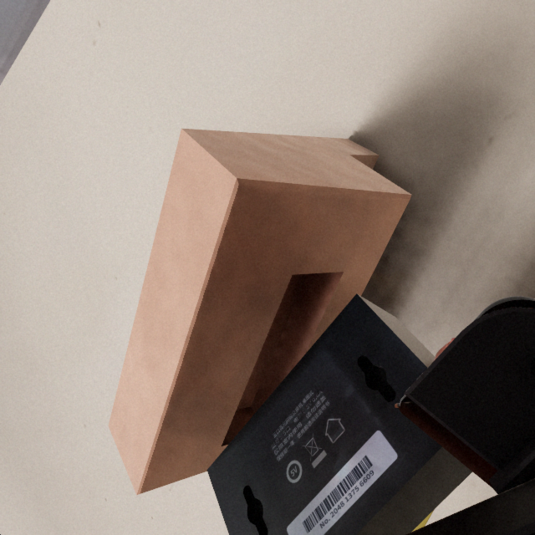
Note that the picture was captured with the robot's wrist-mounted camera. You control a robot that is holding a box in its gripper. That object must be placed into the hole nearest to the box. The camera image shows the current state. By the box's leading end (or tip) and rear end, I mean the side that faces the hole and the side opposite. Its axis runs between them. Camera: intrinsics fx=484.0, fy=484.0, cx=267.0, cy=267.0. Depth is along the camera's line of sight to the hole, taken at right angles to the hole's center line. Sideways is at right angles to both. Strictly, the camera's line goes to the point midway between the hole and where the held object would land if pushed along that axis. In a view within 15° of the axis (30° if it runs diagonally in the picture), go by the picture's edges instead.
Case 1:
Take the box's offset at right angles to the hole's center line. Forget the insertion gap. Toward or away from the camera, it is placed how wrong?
Too much toward the camera
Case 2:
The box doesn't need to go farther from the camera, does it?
Yes, it does.
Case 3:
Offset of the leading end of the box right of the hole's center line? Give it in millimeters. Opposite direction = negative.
0
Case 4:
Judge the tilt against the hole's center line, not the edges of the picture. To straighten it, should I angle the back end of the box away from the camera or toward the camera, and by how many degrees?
Away from the camera, 10.1 degrees
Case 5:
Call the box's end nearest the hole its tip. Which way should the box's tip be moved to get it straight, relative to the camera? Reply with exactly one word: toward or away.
toward
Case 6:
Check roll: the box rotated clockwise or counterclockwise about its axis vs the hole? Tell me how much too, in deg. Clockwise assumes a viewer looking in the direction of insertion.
Clockwise, 22.4 deg
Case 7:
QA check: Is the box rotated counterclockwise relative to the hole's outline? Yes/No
No
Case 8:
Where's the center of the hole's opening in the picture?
(278, 364)
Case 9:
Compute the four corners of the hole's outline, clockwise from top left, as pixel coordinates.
(292, 274), (343, 271), (268, 432), (221, 446)
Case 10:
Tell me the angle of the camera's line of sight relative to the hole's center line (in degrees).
59.3 deg
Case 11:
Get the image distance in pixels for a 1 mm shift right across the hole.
2.7
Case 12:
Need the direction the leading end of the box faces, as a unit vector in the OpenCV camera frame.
[-0.38, -0.51, 0.77]
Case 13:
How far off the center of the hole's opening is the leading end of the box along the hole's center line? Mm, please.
16 mm
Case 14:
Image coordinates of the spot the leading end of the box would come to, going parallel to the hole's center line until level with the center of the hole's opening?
(275, 363)
